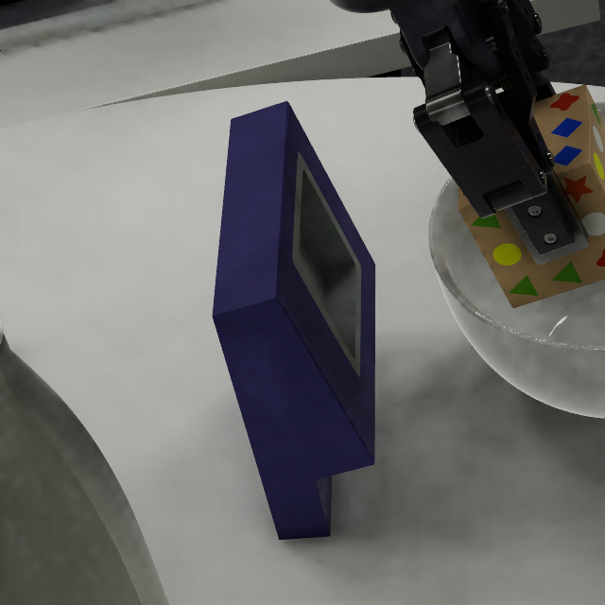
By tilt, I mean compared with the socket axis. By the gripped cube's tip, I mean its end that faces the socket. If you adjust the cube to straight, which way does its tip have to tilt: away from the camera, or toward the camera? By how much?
Toward the camera, 2 degrees
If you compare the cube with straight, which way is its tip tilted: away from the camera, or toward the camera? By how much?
Away from the camera, 2 degrees
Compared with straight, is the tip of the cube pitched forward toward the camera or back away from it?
The tip is pitched back away from the camera.
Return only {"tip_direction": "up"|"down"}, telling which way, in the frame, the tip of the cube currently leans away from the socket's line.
{"tip_direction": "down"}
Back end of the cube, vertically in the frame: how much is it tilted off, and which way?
2°, up
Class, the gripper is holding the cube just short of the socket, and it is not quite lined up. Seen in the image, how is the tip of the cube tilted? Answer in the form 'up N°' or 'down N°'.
down 2°
